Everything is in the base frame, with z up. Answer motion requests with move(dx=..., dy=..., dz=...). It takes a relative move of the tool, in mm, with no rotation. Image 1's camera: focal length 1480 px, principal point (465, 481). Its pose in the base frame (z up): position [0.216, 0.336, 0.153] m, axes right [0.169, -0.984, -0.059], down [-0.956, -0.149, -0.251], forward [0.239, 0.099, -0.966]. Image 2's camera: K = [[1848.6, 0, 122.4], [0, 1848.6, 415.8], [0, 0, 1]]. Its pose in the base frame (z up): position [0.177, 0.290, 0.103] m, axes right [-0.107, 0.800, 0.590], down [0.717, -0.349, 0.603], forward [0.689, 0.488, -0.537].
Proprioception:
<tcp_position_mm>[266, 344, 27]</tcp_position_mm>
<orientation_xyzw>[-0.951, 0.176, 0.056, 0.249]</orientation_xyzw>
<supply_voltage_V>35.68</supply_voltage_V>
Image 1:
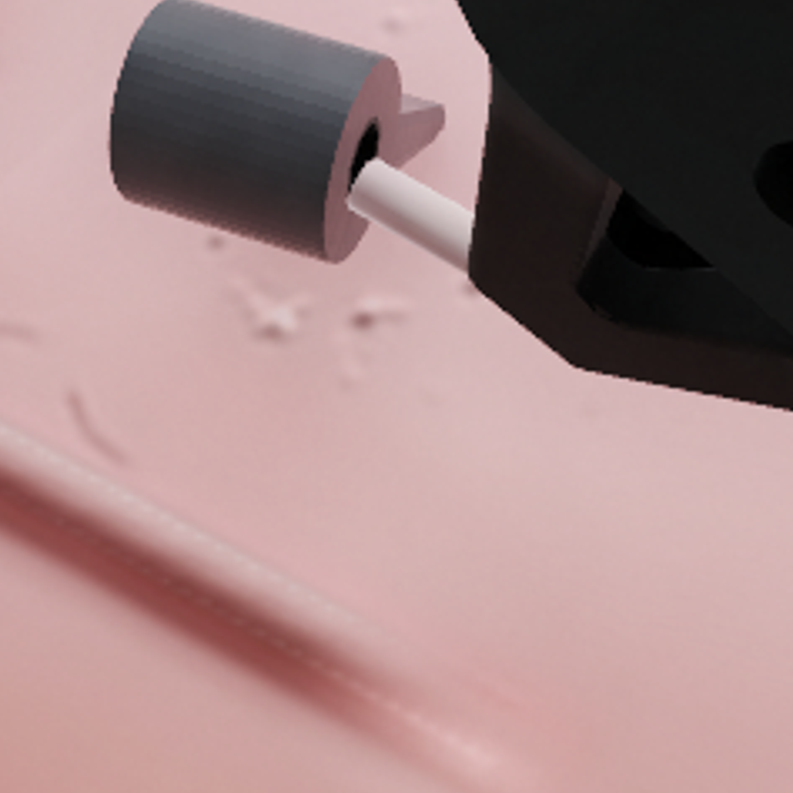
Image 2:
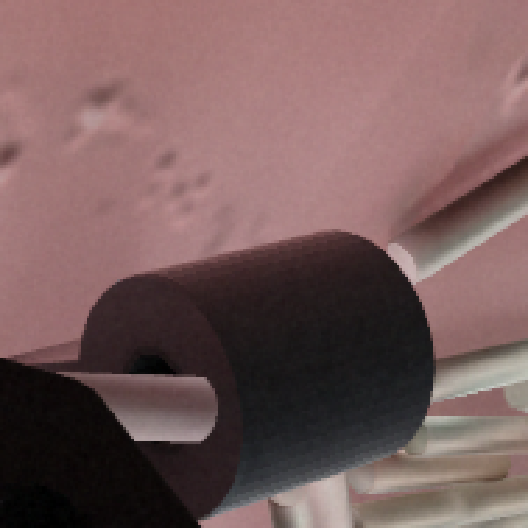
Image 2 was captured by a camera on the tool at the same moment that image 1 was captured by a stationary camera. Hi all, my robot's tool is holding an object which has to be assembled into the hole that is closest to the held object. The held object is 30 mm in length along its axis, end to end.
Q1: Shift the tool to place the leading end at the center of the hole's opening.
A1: move(dx=5, dy=1, dz=-6)
